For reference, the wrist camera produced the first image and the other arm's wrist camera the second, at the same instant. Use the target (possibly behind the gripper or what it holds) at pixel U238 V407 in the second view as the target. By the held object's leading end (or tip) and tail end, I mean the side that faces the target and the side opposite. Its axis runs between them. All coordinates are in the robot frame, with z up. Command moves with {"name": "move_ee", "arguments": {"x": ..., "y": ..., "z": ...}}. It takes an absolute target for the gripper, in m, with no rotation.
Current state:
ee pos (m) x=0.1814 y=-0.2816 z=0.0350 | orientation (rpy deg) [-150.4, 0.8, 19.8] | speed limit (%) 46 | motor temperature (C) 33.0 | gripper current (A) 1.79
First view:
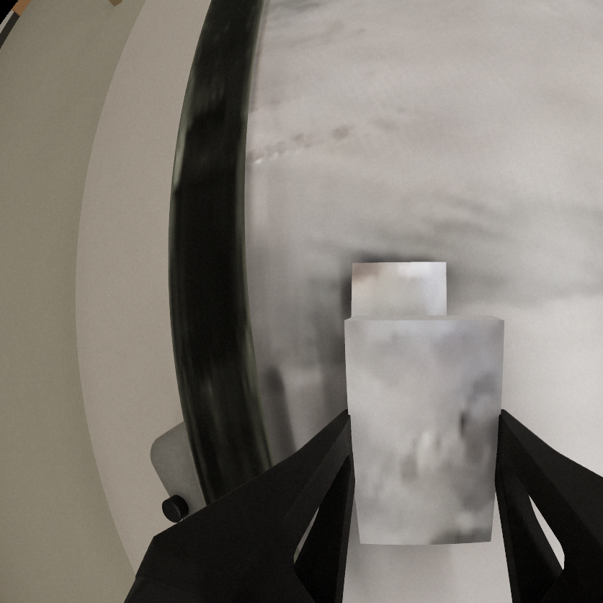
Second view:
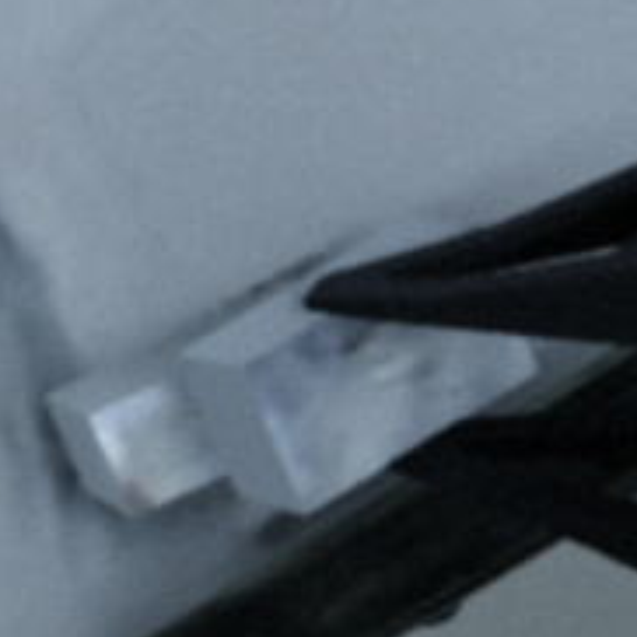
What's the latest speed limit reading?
46%
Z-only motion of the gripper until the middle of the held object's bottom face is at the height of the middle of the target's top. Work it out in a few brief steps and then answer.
Now at x=0.1814 y=-0.2816 z=0.0350
Move by x=0.0000 y=0.0000 z=-0.0077
x: 0.1814 + 0.0000 = 0.1814
y: -0.2816 + 0.0000 = -0.2816
z: 0.0350 - 0.0077 = 0.0273
Answer: {"name": "move_ee", "arguments": {"x": 0.1814, "y": -0.2816, "z": 0.0273}}
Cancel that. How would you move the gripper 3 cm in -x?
{"name": "move_ee", "arguments": {"x": 0.1514, "y": -0.2816, "z": 0.0350}}
